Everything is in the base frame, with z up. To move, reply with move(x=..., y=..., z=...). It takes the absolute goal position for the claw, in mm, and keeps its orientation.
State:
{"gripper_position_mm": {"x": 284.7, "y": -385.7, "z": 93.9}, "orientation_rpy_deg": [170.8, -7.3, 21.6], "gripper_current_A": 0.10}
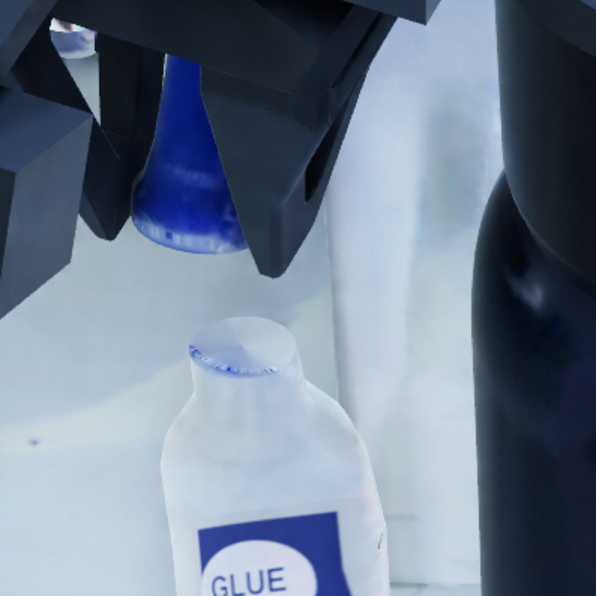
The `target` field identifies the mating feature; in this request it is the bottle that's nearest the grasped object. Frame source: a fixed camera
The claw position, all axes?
{"x": 284.7, "y": -385.7, "z": 93.9}

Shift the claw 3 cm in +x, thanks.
move(x=314.7, y=-385.7, z=93.9)
